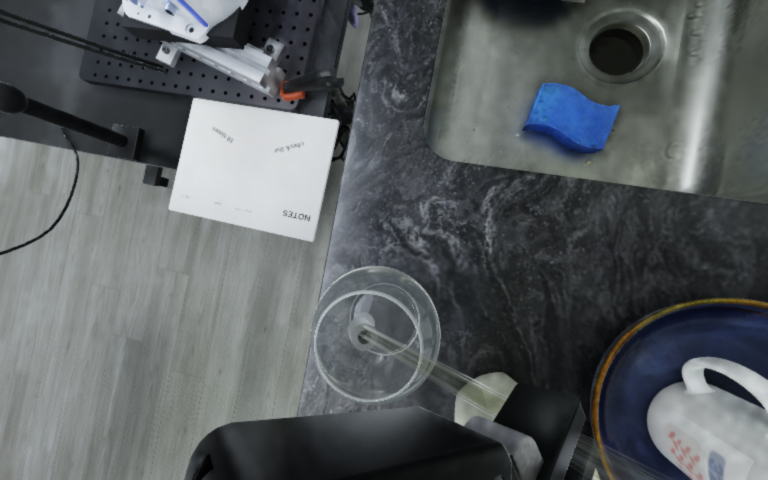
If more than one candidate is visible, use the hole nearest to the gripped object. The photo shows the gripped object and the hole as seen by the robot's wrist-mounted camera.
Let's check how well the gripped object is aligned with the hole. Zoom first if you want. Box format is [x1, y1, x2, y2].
[300, 280, 400, 380]
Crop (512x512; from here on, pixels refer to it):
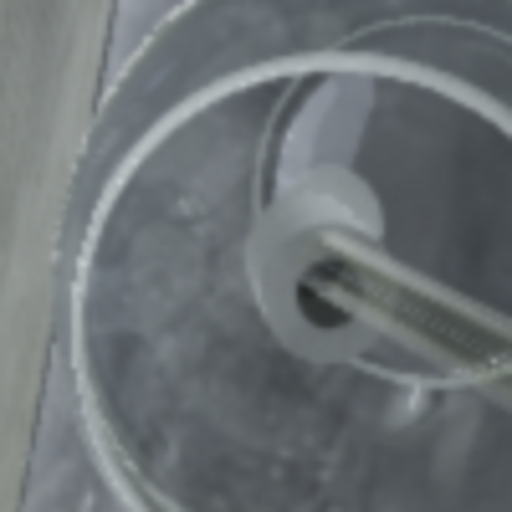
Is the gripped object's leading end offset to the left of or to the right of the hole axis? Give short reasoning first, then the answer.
Leading end at [325, 261], hole at [330, 293]
Gap along the axis ≈ 8.9 mm
Pushed straight in, it lands at [319, 252]
Its miss has a component of 11.4 px to the left
Scale that way ≈ 5.53 px/mm
Offset = 11.4 / 5.53 = 2.1 mm
Answer: left
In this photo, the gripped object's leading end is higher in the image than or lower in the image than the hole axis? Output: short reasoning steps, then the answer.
Leading end at [325, 261], hole at [330, 293]
Gap along the axis ≈ 8.9 mm
Pushed straight in, it lands at [319, 252]
Its miss has a component of 41.5 px toward the top of the picture
Scale that way ≈ 5.76 px/mm
Offset = 41.5 / 5.76 = 7.2 mm
Answer: higher
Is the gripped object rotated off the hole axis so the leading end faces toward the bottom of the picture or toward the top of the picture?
up
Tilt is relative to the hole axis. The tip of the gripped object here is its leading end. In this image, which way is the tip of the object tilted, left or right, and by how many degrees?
Left, 14 degrees
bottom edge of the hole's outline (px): [330, 328]
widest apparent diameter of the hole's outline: 71 px
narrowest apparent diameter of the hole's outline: 66 px
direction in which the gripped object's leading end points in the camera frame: [-0.43, 0.09, 0.90]
